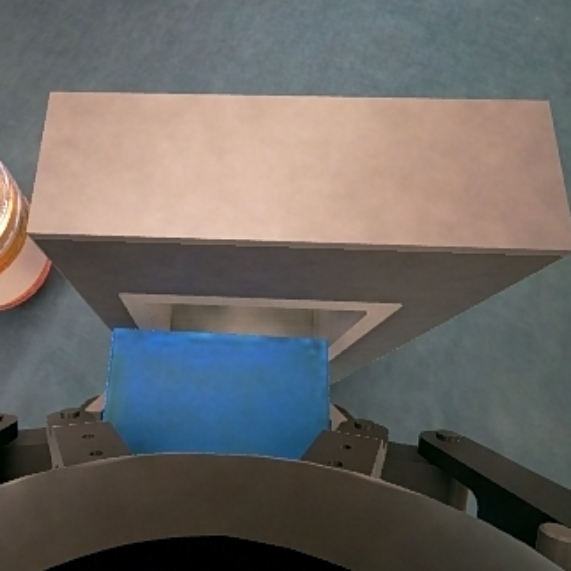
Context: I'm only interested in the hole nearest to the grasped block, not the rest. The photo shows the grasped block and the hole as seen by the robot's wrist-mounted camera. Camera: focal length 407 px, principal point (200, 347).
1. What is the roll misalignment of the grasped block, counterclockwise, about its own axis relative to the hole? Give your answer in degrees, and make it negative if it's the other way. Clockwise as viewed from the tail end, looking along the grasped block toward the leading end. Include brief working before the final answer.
Across its leading end, its midline runs from (131, 353) to (304, 362)
Matched to the hole, that would run from (132, 354) to (304, 362)
So it's rolled about 1° clockwise
Answer: -1

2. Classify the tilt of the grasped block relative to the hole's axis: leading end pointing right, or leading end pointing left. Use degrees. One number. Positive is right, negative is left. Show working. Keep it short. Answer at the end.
Leading end at (217, 358)
30 mm back along its center line: (213, 443)
If it were straight, that would be at (213, 443)
The difference has a component of 0.6 px left
At about 2.91 px/mm, that's 0.6 / 2.91 = 0.2 mm
Its tail end leans asin(0.2 / 30) = 0° that way
Answer: 0

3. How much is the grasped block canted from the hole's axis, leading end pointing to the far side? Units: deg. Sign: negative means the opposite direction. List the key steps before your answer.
If it were straight, the grasped block would be seen about 77° from end-on
It's seen about 77° from end-on
Its tail end leans 77 - 77 = 0°
Answer: 0

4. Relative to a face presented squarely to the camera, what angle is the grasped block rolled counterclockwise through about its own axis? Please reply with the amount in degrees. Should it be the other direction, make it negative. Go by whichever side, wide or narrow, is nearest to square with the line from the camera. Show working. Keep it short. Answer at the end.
Across its leading end, its midline runs from (131, 353) to (304, 362)
Square to the camera, that would run from (132, 354) to (304, 362)
So it's rolled about 1° clockwise
Answer: -1

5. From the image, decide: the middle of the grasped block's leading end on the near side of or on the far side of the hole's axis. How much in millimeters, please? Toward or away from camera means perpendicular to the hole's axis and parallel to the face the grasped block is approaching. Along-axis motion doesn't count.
Hard to tell from this view: probably between 10.0 mm to the near side and 1.0 mm to the far side. A closer look or another angle would help.
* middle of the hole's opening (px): (247, 336)
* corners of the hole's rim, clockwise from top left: (145, 302), (370, 311), (315, 359), (168, 353)
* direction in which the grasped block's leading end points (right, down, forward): [0.06, -0.96, 0.26]
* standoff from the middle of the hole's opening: 9.9 mm
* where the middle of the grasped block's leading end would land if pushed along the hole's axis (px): (218, 332)
